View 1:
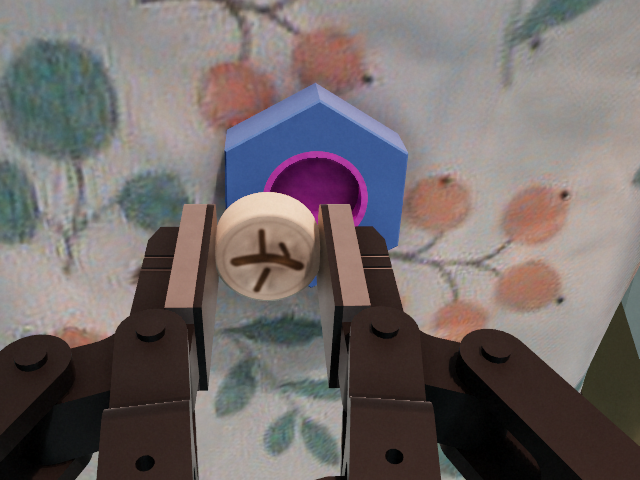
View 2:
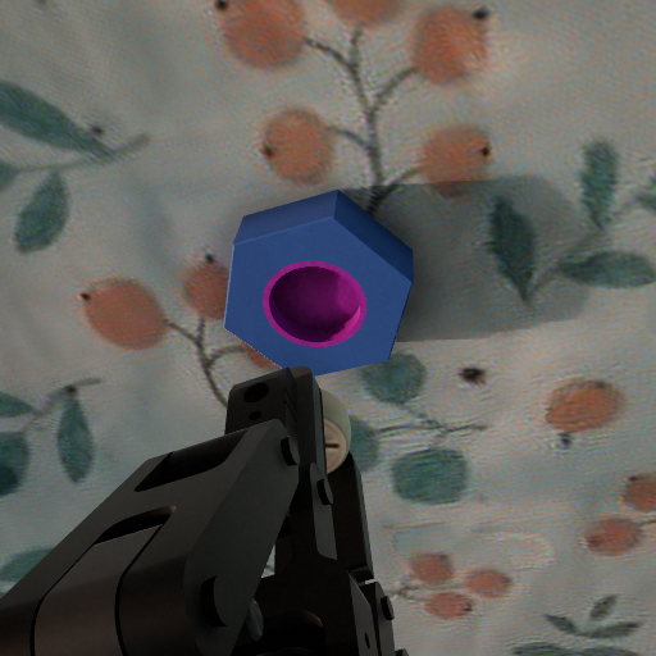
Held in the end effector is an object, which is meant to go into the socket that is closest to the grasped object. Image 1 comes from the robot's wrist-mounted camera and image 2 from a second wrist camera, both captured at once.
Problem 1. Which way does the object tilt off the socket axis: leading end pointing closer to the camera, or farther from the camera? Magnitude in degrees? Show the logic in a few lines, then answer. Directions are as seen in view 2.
If it were straight, the object would be seen about 44° from end-on
It's seen about 43° from end-on
Its rear end leans 44 - 43 = 1° closer to the camera, so its leading end points farther from the camera
Final answer: farther, 1°
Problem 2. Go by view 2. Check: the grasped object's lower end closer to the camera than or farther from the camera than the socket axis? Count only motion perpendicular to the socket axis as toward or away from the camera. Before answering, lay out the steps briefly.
View 2: leading end at (302, 419), socket at (314, 305)
View 1: leading end at (267, 235), socket at (315, 201)
Let g be the gap along the axis, d the offset away from view 2's camera, and s the offset to the right in view 2
s ≈ 1.9 mm
In view 2 it looks 30.0 mm out along the axis: 0.57 g + 0.82 d - 0.01 s = 30.0
In view 1 it looks 6.3 mm out along the axis: 0.42 g - 0.57 d + 0.7 s = 6.3
Solving: g = 31.7 mm, d = 14.6 mm
Final answer: farther
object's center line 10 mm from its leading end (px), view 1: (267, 259)
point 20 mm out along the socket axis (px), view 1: (320, 233)
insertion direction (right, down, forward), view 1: [-0.08, -0.47, 0.88]
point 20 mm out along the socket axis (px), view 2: (307, 348)
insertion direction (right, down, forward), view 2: [0.08, -0.59, 0.80]
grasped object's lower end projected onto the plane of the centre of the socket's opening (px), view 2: (314, 346)
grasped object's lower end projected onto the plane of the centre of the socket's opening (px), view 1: (266, 183)
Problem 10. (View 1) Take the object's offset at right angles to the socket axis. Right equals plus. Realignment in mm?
13.1 mm
